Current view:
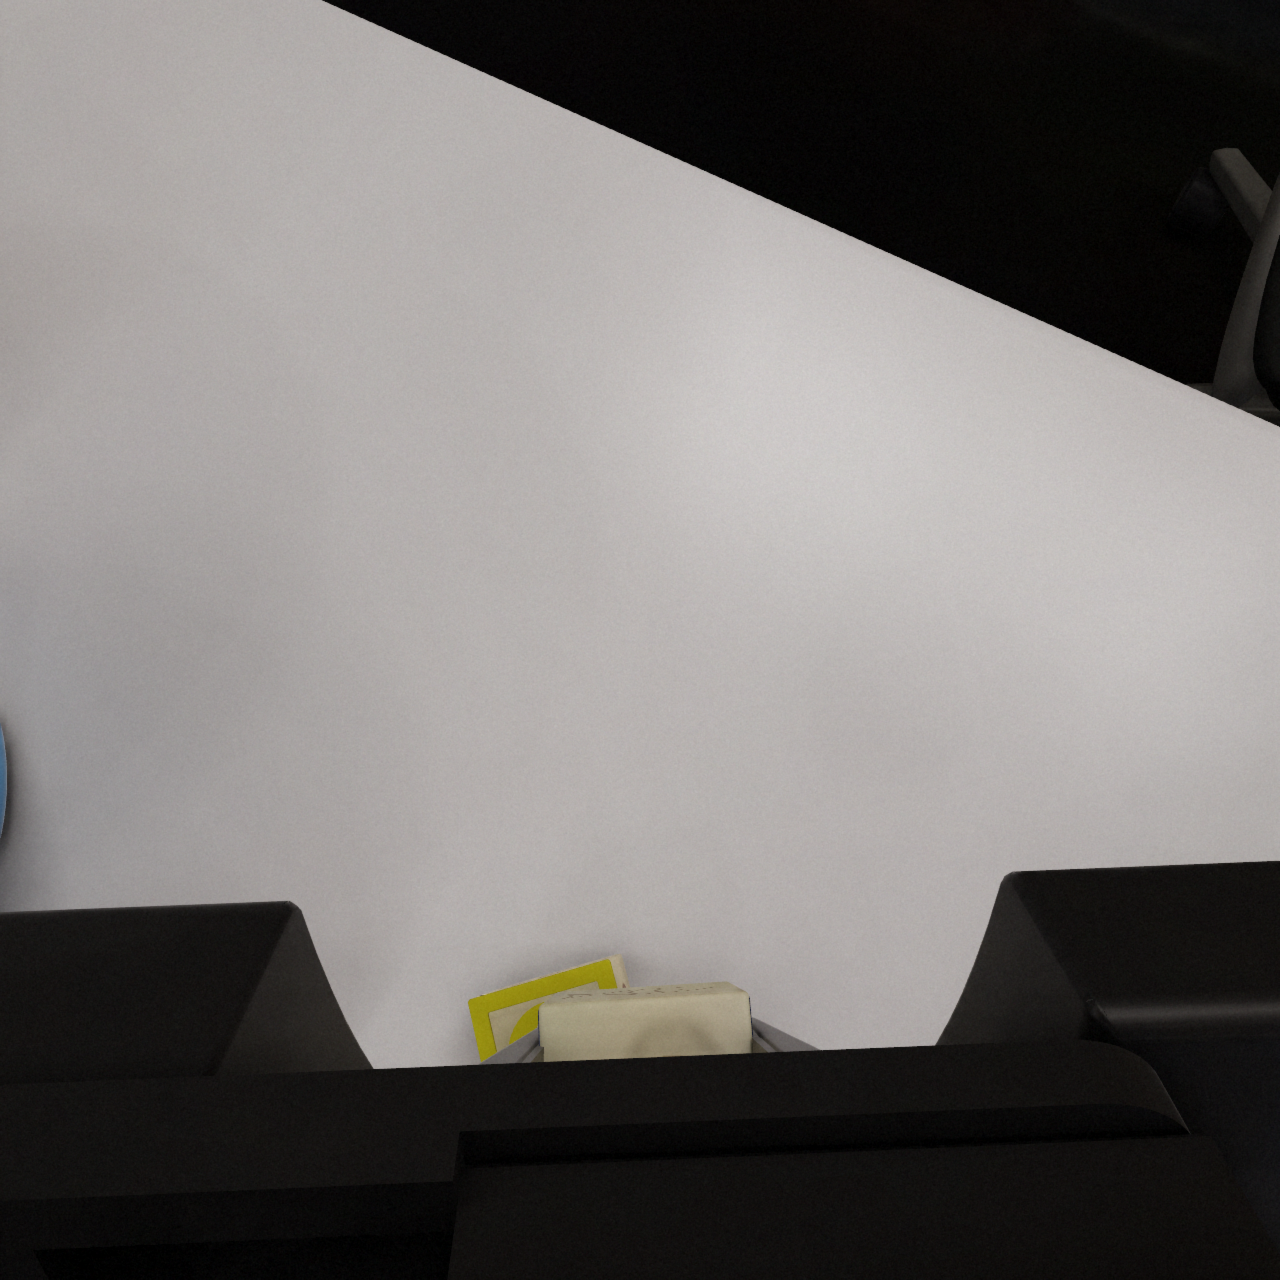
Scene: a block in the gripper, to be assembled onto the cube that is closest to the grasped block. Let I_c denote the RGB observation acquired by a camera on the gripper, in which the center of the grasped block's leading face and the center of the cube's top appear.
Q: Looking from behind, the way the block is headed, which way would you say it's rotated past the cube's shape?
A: Clockwise.
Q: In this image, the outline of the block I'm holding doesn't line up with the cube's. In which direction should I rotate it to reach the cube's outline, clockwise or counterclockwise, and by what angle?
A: Counterclockwise, 12.2°.
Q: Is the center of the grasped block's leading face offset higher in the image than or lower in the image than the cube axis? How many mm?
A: 0.6 mm higher
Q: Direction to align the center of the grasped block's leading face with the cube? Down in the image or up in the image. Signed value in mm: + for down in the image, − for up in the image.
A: 0.6
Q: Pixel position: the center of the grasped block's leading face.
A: (648, 1082)
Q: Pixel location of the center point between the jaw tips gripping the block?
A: (639, 1046)
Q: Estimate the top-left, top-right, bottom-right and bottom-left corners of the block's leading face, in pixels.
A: (554, 992), (730, 980), (746, 1176), (560, 1189)
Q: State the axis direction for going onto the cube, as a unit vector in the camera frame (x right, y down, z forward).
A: [0.06, 0.26, 0.96]
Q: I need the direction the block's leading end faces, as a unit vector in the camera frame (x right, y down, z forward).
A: [0.00, 0.28, 0.96]
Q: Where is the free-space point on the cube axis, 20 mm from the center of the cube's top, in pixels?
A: (539, 1071)
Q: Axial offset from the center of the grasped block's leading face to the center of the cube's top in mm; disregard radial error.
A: Unclear from nearly end-on: about 22 to 44 mm. A look from the side would help.
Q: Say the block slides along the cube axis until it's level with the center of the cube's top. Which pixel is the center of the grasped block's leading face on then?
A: (657, 1053)
